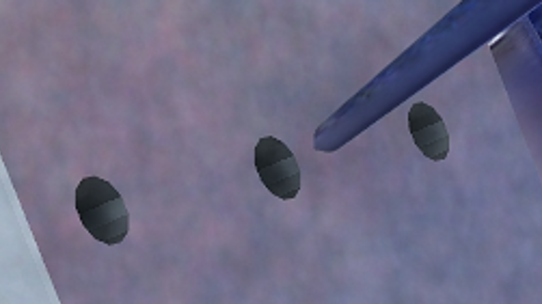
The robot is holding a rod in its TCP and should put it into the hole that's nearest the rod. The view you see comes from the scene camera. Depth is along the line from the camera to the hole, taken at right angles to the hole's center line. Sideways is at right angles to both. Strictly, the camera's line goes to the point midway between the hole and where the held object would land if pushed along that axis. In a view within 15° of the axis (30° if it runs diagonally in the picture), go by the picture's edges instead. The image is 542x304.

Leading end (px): [313, 149]
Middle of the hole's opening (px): [277, 167]
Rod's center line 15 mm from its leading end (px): [462, 30]
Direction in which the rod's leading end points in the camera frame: [-0.79, 0.57, 0.22]
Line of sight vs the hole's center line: 53.0 deg
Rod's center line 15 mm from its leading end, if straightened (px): [462, 84]

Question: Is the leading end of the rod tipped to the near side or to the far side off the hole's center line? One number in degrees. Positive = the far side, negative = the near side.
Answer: -20.1

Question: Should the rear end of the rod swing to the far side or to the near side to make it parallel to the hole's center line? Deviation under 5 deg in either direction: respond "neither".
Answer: Near side

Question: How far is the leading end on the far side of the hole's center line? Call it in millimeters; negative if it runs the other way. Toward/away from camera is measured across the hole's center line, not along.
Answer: 0

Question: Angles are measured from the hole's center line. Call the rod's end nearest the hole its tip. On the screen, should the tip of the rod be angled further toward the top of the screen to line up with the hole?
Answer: Yes

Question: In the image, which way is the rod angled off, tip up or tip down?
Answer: Tip down
